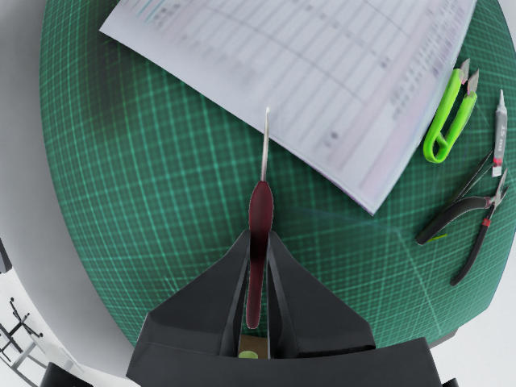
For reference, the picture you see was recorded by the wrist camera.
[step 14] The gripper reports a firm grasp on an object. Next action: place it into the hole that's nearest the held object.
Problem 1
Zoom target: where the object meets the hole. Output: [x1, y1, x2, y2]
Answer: [200, 287, 300, 387]
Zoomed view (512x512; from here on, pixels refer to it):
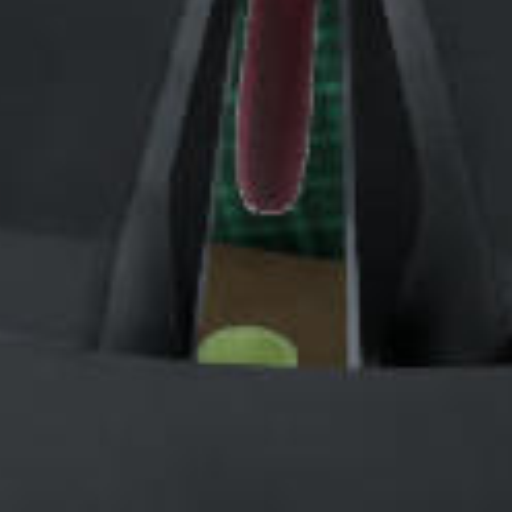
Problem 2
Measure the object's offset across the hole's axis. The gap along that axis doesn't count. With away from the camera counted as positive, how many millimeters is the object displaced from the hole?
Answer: 7 mm
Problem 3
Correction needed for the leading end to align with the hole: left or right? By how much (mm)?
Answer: left, 2 mm
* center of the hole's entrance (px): (247, 358)
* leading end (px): (268, 205)
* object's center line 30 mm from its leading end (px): (280, 45)
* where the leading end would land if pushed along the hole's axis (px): (261, 323)
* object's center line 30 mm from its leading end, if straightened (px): (276, 45)
